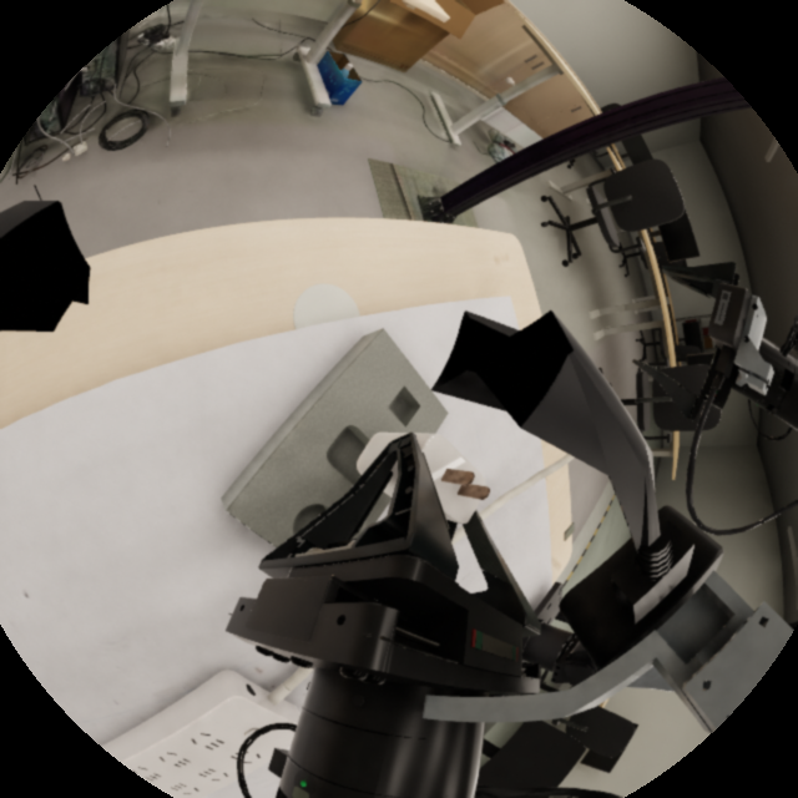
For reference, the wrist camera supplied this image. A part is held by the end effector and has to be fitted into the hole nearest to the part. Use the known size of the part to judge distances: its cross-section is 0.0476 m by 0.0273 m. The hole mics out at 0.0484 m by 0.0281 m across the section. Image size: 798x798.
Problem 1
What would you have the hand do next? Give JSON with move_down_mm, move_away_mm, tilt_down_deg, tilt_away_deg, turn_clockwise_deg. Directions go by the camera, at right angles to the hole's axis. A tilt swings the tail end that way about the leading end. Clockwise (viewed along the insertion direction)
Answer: {"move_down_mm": 0.0, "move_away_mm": -7.8, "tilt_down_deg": 1, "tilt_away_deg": 3, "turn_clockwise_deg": 5}

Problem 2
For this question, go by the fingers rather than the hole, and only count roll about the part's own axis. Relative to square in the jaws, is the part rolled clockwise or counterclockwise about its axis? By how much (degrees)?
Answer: 5 deg counterclockwise

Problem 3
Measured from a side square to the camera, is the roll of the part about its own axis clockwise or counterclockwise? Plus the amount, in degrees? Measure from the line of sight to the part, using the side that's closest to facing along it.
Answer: 23 deg clockwise
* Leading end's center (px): [392, 470]
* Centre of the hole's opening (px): [362, 463]
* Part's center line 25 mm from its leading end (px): [419, 476]
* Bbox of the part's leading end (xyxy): [355, 434, 424, 504]
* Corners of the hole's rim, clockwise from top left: [350, 420], [398, 469], [374, 503], [321, 456]
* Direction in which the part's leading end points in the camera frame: [-0.57, 0.07, 0.81]
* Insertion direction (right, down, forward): [-0.60, 0.04, 0.80]
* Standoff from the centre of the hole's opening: 20.4 mm
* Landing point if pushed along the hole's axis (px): [373, 466]
